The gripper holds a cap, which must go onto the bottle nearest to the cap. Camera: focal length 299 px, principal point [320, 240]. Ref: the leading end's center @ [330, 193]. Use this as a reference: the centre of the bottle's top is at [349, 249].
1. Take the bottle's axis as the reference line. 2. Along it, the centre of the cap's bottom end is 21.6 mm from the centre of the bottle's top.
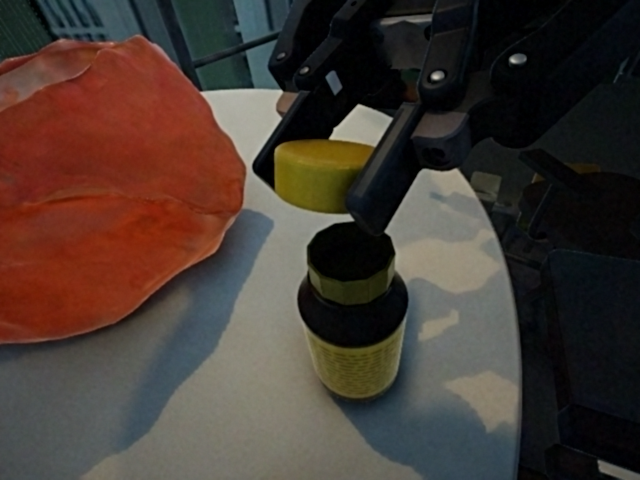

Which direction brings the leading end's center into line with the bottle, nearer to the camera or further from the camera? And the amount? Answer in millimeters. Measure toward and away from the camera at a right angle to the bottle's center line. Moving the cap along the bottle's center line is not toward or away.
Nearer, 8.8 mm
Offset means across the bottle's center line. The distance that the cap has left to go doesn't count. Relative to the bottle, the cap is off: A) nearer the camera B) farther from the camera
B
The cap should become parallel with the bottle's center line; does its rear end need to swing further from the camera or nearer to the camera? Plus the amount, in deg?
Nearer, 15°
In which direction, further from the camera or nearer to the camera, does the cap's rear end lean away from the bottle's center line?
Further
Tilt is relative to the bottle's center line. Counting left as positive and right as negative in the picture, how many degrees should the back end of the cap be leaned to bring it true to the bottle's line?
9°
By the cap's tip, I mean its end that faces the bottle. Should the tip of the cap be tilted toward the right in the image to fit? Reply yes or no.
yes
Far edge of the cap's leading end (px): [328, 177]
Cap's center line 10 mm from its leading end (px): [333, 167]
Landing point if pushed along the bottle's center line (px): [335, 235]
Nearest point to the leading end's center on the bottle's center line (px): [346, 206]
